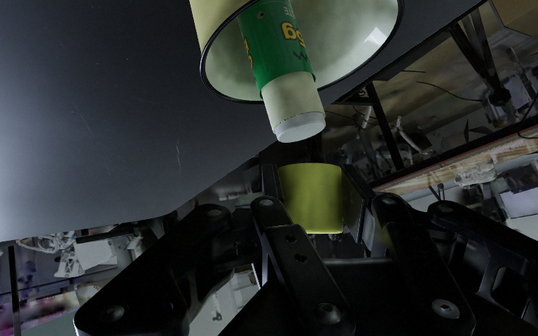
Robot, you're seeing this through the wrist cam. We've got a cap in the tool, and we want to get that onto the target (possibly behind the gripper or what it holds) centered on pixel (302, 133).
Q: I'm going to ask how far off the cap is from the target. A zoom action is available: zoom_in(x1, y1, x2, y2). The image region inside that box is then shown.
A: zoom_in(190, 70, 370, 250)
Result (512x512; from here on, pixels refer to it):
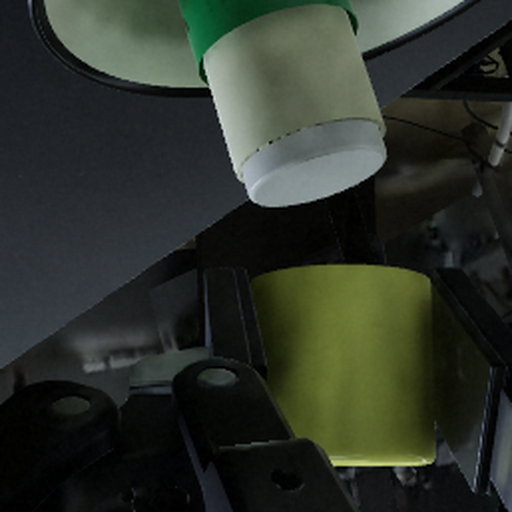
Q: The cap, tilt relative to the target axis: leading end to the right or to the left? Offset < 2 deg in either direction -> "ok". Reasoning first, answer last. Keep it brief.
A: Leading end at x=338, y=283
20 mm back along its center line: x=340, y=403
If it were straight, that would be at x=374, y=398
The difference has a component of 33.2 px to the left
At about 6.14 px/mm, that's 33.2 / 6.14 = 5.4 mm
Its rear end leans asin(5.4 / 20) = 16° that way, so its leading end points to the right
Answer: right
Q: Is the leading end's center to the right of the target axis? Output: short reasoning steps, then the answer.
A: Leading end at x=338, y=283, target at x=319, y=180
Gap along the axis ≈ 18.6 mm
Pushed straight on, it lands at x=307, y=182
Its miss has a component of 11.3 px to the left
Scale that way ≈ 5.84 px/mm
Offset = 11.3 / 5.84 = 1.9 mm
Answer: no
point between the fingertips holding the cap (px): x=330, y=320
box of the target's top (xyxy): [250, 148, 388, 208]
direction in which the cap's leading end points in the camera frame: [0.01, -0.98, 0.21]
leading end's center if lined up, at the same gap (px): x=350, y=280
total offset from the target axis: 2.0 mm
